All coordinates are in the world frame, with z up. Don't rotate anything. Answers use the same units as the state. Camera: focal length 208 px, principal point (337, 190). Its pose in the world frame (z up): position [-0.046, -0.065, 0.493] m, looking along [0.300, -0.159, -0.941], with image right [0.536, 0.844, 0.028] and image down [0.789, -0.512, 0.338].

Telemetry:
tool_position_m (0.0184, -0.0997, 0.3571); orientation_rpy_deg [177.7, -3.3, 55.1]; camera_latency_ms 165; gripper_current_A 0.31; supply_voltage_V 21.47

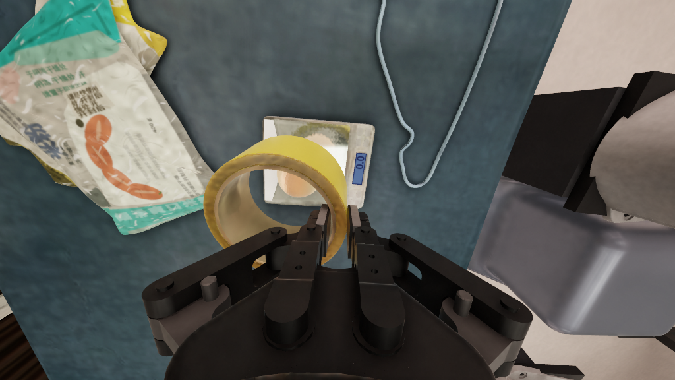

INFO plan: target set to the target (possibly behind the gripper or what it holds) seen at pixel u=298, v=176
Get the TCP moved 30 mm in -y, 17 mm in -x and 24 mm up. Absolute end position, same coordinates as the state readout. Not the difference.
(0.0014, -0.1297, 0.3811)

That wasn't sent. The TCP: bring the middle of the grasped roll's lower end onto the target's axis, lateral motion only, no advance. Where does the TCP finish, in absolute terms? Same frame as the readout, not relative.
(0.0116, -0.0895, 0.3571)
